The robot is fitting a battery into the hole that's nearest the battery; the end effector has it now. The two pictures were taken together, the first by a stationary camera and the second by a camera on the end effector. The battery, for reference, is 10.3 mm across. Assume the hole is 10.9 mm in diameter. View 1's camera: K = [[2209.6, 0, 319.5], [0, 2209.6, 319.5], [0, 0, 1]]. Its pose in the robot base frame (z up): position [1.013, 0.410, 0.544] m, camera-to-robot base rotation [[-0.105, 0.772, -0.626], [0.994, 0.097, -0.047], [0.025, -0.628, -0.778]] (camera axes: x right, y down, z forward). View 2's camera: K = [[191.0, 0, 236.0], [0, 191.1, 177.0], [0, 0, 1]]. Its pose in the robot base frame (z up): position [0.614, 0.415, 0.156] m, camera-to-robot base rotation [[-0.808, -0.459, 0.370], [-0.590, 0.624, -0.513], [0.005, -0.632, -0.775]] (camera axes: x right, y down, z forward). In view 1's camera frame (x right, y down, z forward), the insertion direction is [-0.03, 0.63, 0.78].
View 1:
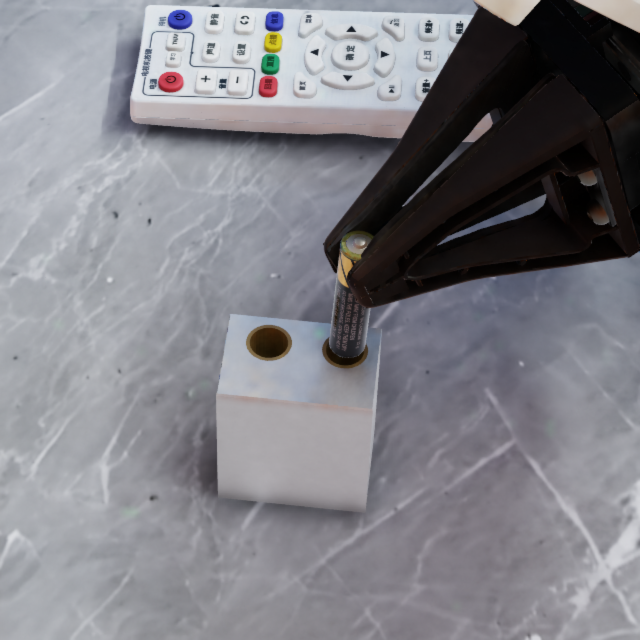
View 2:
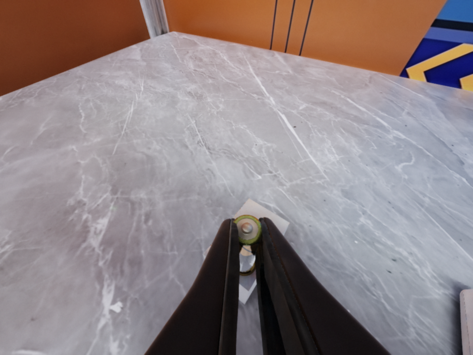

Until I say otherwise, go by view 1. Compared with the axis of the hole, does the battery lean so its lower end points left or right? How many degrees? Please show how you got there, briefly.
Lower end at (346, 345)
30 mm back along its center line: (355, 276)
If it were straight, that would be at (350, 276)
The difference has a component of 4.8 px right
At about 3.68 px/mm, that's 4.8 / 3.68 = 1.3 mm
Its rear end leans asin(1.3 / 30) = 2° that way, so its lower end points left
Final answer: 2 degrees left

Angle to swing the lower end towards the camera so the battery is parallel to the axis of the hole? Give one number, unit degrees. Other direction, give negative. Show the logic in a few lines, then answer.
Lower end at (346, 345)
30 mm back along its center line: (355, 276)
If it were straight, that would be at (350, 276)
The difference has a component of 1.2 px away from the camera
At about 2.82 px/mm, that's 1.2 / 2.82 = 0.4 mm
Its rear end leans asin(0.4 / 30) = 1° that way, so its lower end points towards the camera
Final answer: -1
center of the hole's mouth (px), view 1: (345, 350)
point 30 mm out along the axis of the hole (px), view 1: (348, 282)
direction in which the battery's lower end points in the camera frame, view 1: [-0.07, 0.64, 0.77]
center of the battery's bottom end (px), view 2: (243, 261)
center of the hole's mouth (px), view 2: (244, 262)
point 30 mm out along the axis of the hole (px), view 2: (247, 240)
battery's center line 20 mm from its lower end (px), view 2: (244, 249)
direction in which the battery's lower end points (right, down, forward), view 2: [0.01, 0.60, 0.80]
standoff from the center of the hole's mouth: 2.4 mm
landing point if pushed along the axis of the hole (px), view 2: (243, 262)
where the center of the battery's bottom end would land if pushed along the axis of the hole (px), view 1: (346, 350)
